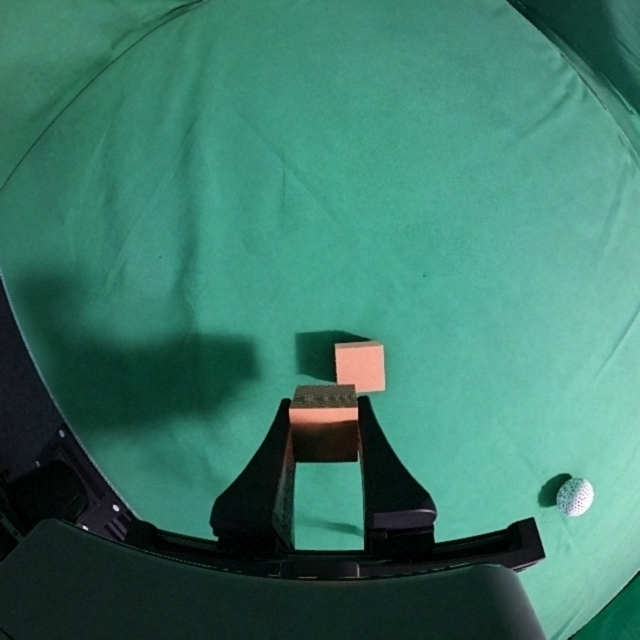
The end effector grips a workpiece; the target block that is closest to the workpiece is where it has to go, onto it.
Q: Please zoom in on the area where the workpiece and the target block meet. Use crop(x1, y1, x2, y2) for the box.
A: crop(270, 280, 450, 460)
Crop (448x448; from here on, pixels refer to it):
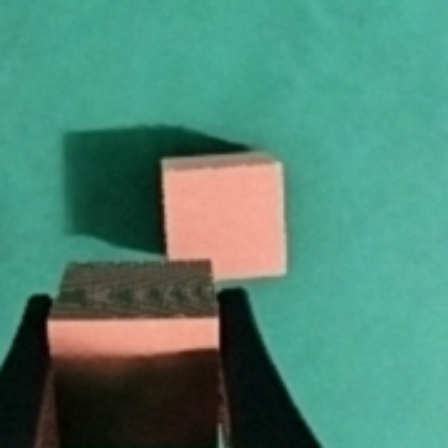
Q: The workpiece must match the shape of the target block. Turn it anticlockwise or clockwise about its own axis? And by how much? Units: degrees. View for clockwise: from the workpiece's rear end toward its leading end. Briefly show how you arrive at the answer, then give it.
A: Across its leading end, its midline runs from x=71, y=323 to x=212, y=321
Matched to the target block, that would run from x=71, y=325 to x=212, y=319
So it's rolled about 2° clockwise
Answer: anticlockwise, 2°
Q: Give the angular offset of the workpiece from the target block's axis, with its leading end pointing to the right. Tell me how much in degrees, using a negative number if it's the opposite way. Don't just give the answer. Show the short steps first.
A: Leading end at x=141, y=323
20 mm back along its center line: x=137, y=366
If it were straight, that would be at x=139, y=355
The difference has a component of 2.0 px to the left
At about 5.17 px/mm, that's 2.0 / 5.17 = 0.4 mm
Its rear end leans asin(0.4 / 20) = 1° that way, so its leading end points to the right
Answer: +1
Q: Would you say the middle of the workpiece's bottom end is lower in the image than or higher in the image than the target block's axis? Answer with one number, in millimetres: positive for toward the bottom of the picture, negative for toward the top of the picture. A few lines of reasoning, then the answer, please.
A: Leading end at x=141, y=323, target block at x=225, y=224
Gap along the axis ≈ 33.1 mm
Pushed straight on, it lands at x=143, y=283
Its miss has a component of 58.9 px toward the bottom of the picture
Scale that way ≈ 3.77 px/mm
Offset = 58.9 / 3.77 = 15.6 mm
Answer: +15.6
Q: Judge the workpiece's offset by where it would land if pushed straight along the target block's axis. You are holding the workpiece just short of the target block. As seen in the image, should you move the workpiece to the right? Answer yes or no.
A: Yes
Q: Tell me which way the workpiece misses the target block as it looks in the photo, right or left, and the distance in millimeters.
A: Left, 20.7 millimeters
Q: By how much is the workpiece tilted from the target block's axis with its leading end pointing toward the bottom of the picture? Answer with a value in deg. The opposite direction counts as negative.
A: -7
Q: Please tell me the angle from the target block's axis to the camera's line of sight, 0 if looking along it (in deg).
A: 12°
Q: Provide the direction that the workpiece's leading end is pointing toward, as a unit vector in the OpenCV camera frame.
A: [0.06, -0.16, 0.99]
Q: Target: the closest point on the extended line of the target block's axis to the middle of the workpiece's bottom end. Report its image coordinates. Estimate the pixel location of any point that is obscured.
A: x=238, y=253
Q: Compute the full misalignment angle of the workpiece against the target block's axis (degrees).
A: 7°
